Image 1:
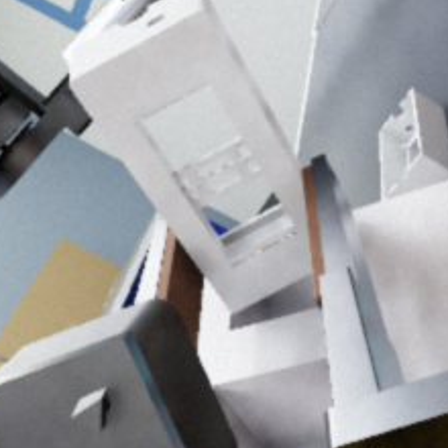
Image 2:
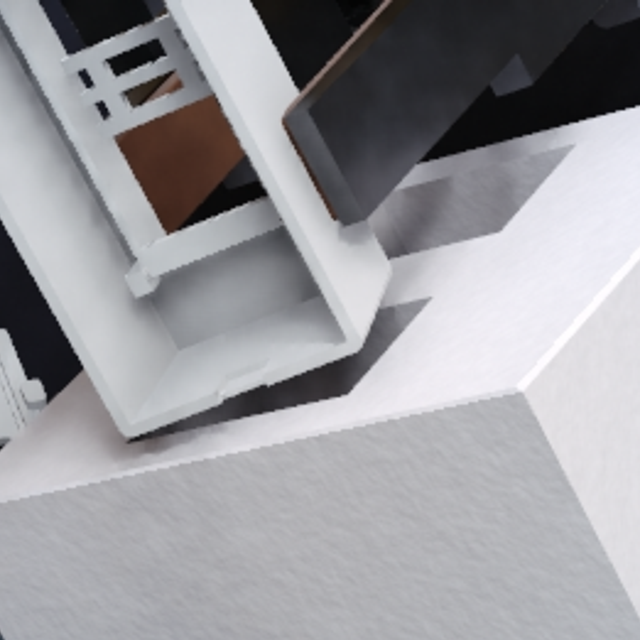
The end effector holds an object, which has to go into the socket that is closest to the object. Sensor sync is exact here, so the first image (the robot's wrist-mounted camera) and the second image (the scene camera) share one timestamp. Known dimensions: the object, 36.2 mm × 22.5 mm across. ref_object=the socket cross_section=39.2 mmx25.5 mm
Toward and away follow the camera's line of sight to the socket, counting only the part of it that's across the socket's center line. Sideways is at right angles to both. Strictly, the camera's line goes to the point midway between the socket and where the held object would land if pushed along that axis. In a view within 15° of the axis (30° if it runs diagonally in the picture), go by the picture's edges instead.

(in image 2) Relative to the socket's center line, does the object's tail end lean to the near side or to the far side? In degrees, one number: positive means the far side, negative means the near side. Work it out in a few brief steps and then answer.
Leading end at (266, 357)
50 mm back along its center line: (84, 23)
If it were straight, that would be at (86, 23)
The difference has a component of 1.1 px to the far side
At about 1.65 px/mm, that's 1.1 / 1.65 = 0.7 mm
Its tail end leans asin(0.7 / 50) = 1° that way, so its leading end points to the near side
Answer: 1
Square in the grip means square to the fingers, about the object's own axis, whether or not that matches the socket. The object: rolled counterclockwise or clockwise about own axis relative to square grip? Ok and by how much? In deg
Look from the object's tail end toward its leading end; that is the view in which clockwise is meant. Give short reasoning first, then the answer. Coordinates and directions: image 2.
Across its leading end, its midline runs from (149, 402) to (386, 311)
Square in the fingers, that would run from (158, 390) to (377, 323)
So it's rolled about 11° counterclockwise
Answer: 11° counterclockwise
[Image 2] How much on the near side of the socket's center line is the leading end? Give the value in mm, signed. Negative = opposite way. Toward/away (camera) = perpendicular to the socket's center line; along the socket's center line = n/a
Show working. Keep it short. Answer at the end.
Image 2: leading end at (266, 357), socket at (282, 369)
Image 1: leading end at (279, 261), socket at (292, 279)
Let g be the gap along the axis, d the offset away from image 2's camera, and s the offset to the right in image 2
s ≈ -1.1 mm
In image 2 it looks 2.4 mm out along the axis: 0.95 g + 0.3 d = 2.4
In image 1 it looks 5.9 mm out along the axis: 0.78 g - 0.6 d - 0.18 s = 5.9
Solving: g = 3.9 mm, d = -4.4 mm
Answer: 4.4
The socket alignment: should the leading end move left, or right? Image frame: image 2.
Right
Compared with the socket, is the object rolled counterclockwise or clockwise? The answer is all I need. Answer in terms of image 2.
Counterclockwise
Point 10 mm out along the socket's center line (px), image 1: (276, 254)
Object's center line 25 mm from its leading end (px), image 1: (239, 196)
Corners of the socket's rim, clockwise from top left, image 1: (236, 264), (357, 228), (359, 296), (224, 332)
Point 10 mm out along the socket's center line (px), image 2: (247, 305)
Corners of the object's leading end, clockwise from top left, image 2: (172, 365), (405, 275), (365, 348), (125, 440)
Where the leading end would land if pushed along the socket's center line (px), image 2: (279, 382)
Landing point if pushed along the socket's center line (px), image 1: (286, 270)
